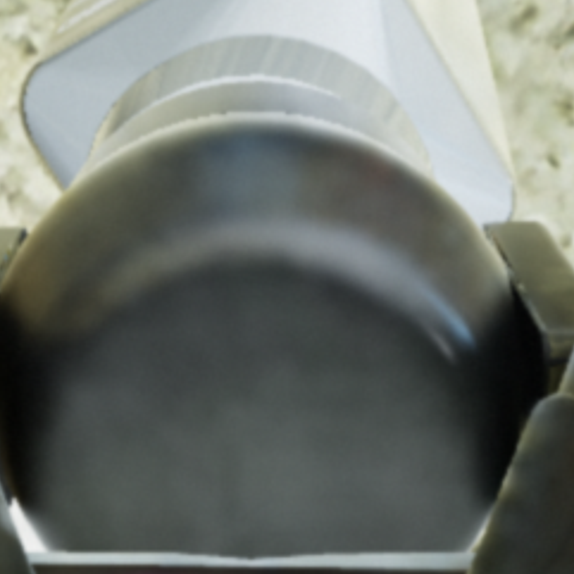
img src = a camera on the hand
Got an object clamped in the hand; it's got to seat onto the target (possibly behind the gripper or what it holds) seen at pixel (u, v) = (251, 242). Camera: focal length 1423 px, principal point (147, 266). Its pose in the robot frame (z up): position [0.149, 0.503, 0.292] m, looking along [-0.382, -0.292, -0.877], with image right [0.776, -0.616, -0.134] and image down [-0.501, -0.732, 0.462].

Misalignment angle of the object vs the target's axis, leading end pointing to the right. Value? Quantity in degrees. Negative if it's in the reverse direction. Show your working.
Leading end at (252, 278)
30 mm back along its center line: (254, 398)
If it were straight, that would be at (231, 422)
The difference has a component of 19.3 px to the right
At about 10.37 px/mm, that's 19.3 / 10.37 = 1.9 mm
Its tail end leans asin(1.9 / 30) = 4° that way, so its leading end points to the left
So: -4
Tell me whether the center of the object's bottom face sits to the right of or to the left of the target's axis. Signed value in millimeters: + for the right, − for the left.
0.8
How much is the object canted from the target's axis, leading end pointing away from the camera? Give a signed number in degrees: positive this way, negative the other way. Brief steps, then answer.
If it were straight, the object would be seen about 28° from end-on
It's seen about 23° from end-on
Its tail end leans 28 - 23 = 5° nearer to the camera, so its leading end points further from the camera
So: 5
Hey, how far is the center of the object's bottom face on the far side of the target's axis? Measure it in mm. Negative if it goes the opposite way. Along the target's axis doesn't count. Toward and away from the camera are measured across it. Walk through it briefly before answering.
Leading end at (252, 278), target at (251, 242)
Gap along the axis ≈ 5.7 mm
Pushed straight on, it lands at (255, 255)
Its miss has a component of 12.5 px further from the camera
Scale that way ≈ 7.48 px/mm
Offset = 12.5 / 7.48 = 1.7 mm
So: 1.7
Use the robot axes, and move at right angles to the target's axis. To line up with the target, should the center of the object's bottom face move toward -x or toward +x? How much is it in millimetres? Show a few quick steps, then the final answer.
Move to the right ≈ -0.8 mm, along [0.72, -0.70, 0.00]
Move further from the camera ≈ -1.7 mm, along [-0.70, -0.72, 0.00]
x: -0.8 × 0.72 + -1.7 × -0.7 = 0.6 mm
So: +x, 0.6 mm
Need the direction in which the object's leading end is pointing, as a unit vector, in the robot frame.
[-0.12, -0.03, -0.99]
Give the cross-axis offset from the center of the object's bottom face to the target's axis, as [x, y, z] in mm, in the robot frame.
[0.6, 1.7, 0.0]
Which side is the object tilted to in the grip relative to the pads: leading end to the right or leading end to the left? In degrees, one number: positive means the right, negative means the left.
0
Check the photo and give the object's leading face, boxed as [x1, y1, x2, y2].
[51, 79, 459, 456]
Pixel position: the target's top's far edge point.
(228, 391)
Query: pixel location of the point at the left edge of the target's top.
(75, 215)
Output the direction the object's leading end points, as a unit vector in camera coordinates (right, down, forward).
[0.06, -0.38, 0.92]
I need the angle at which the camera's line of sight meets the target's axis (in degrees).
27 deg
